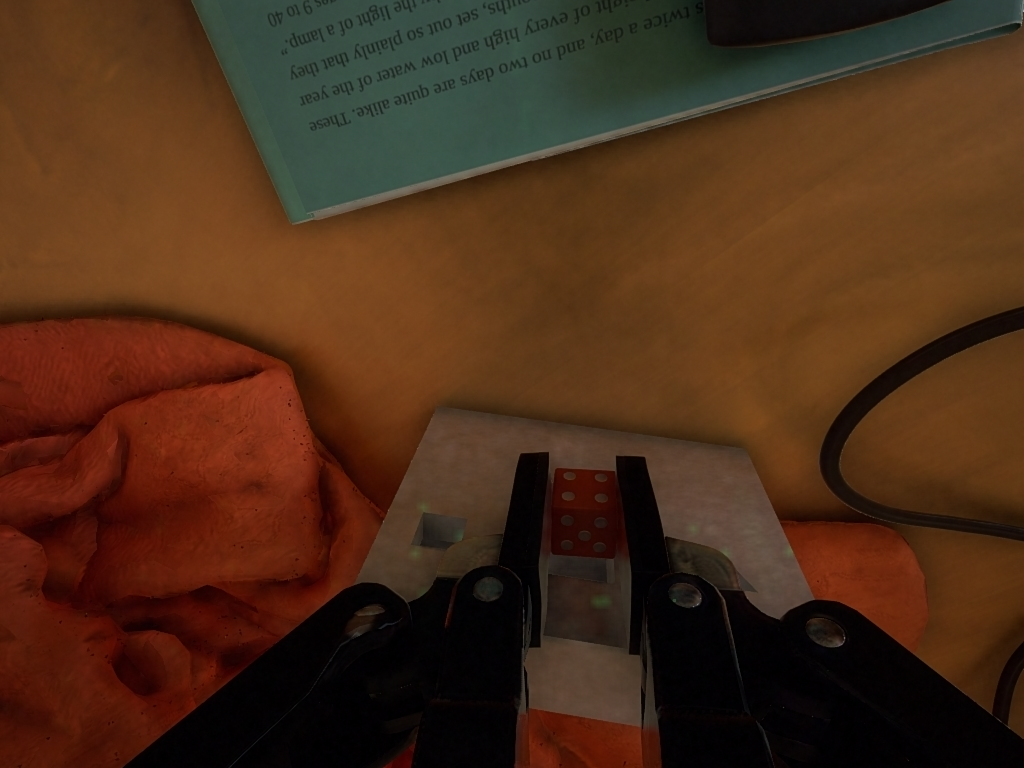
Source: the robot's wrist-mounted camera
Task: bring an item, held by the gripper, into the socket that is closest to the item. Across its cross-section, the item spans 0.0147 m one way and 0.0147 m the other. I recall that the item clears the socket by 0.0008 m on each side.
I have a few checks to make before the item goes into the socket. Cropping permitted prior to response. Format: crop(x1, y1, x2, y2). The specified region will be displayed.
crop(500, 480, 660, 640)
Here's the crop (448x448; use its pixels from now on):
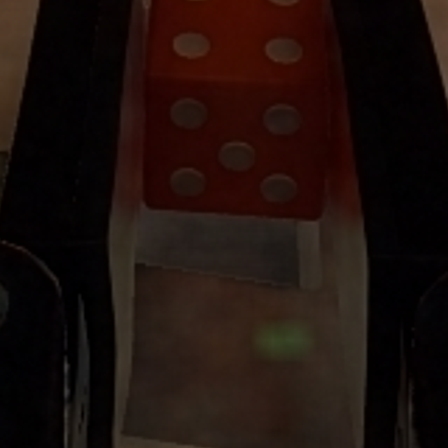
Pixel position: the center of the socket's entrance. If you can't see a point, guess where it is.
[223, 203]
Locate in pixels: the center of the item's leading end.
[233, 156]
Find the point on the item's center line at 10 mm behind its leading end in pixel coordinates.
[236, 65]
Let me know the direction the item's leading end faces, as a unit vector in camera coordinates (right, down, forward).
[0.04, 0.88, 0.47]
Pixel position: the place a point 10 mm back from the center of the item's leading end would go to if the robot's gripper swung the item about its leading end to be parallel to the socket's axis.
[252, 66]
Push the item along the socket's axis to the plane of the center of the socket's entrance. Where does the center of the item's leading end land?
[227, 189]
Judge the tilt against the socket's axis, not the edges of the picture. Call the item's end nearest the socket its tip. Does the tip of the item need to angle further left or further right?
Further left
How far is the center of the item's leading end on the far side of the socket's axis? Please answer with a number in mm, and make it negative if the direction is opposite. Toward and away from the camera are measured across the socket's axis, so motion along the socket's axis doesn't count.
+1.7
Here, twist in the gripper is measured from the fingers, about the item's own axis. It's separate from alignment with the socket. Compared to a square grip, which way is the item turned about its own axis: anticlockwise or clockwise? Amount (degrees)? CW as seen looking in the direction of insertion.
2° clockwise
